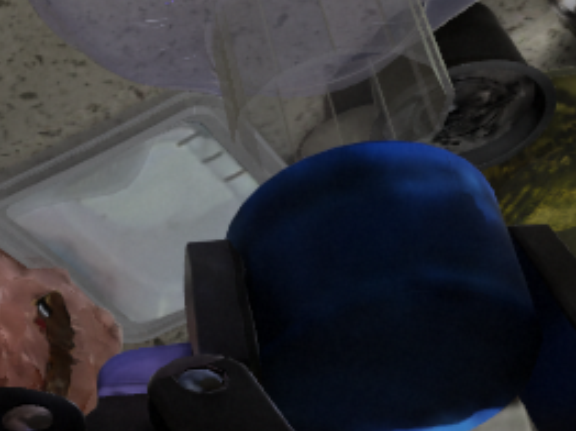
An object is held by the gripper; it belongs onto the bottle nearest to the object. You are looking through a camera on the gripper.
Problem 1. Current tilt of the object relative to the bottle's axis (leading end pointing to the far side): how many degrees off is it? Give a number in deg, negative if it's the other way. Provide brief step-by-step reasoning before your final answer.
If it were straight, the object would be seen about 61° from end-on
It's seen about 52° from end-on
Its rear end leans 61 - 52 = 9° to the near side, so its leading end points to the far side
So: 9
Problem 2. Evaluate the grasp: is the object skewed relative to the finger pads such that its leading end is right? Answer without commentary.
no
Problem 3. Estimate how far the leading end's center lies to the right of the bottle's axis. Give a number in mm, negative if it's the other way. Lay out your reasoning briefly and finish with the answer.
Leading end at [360, 235], bottle at [344, 121]
Gap along the axis ≈ 20.5 mm
Pushed straight on, it lands at [330, 126]
Its miss has a component of 14.9 px left
Scale that way ≈ 6.31 px/mm
Offset = 14.9 / 6.31 = 2.4 mm
So: -2.4
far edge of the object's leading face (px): [381, 312]
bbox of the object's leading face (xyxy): [222, 135, 494, 318]
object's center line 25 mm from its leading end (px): [393, 375]
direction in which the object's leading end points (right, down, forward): [-0.07, -0.71, 0.70]
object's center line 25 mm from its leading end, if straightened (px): [400, 386]
